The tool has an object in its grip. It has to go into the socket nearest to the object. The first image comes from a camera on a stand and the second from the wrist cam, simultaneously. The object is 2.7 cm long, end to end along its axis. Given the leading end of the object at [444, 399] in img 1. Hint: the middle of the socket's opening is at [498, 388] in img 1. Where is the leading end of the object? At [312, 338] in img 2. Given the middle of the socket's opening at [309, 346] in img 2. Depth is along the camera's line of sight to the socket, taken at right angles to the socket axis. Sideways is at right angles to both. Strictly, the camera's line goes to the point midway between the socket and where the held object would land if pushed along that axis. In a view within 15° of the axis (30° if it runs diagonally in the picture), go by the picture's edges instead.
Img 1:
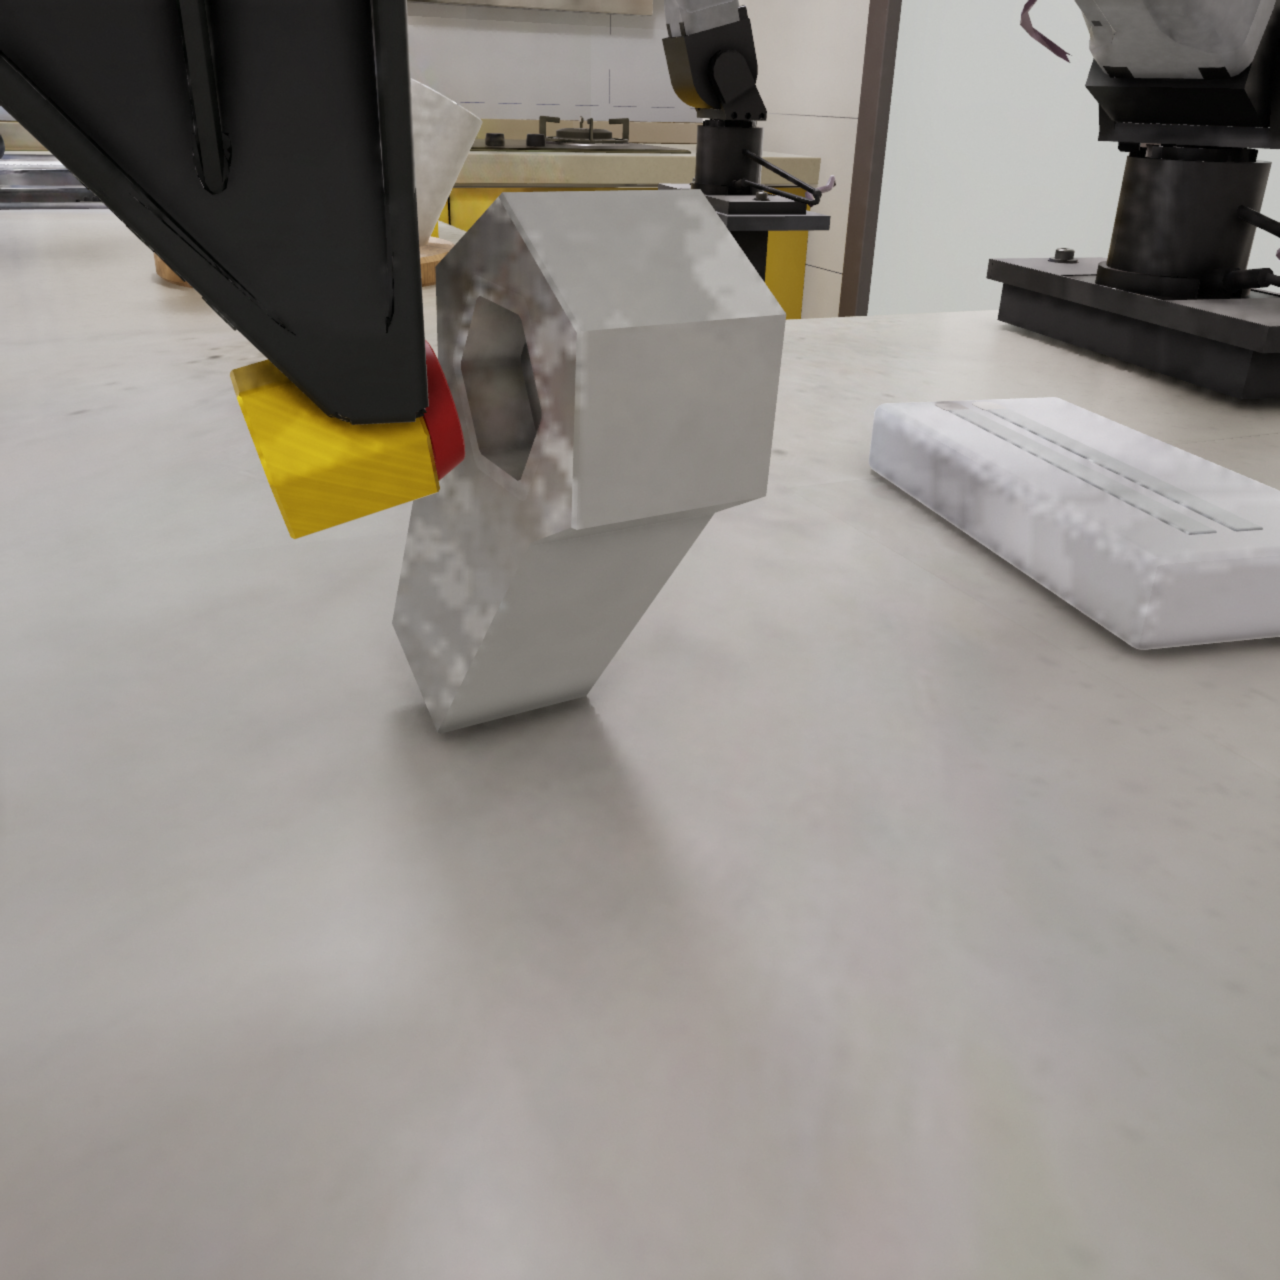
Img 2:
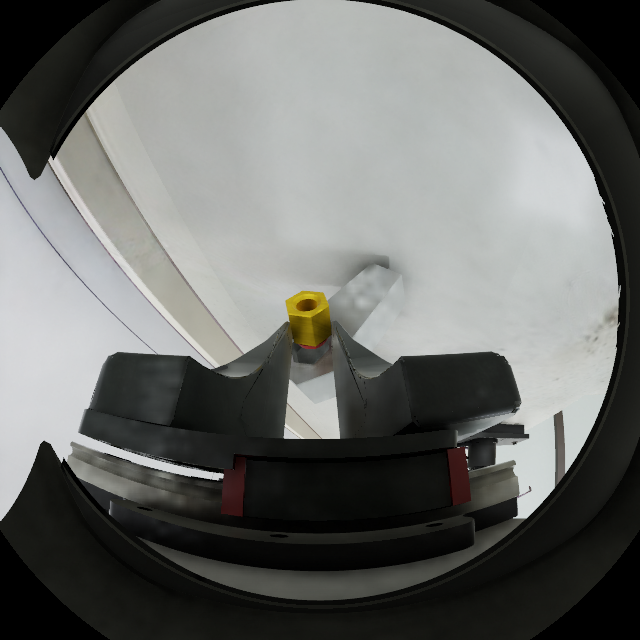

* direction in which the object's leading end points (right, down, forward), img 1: [0.91, -0.34, 0.23]
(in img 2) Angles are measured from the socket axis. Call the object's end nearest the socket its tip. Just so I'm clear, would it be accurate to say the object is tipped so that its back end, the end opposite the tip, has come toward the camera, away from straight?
No
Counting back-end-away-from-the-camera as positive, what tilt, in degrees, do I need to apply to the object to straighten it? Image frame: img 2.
-3 degrees
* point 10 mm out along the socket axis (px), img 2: [303, 337]
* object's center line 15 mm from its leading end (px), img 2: [309, 319]
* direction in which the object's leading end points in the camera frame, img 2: [0.09, 0.76, 0.64]
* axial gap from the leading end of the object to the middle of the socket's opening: 6.8 mm
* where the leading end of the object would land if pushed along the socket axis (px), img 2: [315, 344]
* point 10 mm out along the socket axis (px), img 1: [433, 395]
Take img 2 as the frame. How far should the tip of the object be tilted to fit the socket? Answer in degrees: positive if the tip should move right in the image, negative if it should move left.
+17°
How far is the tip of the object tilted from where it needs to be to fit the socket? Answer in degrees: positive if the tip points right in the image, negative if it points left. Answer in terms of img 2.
-17°
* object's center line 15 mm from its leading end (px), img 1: [343, 430]
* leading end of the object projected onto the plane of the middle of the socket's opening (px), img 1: [487, 394]
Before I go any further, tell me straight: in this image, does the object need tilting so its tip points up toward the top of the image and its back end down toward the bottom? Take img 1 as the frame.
No
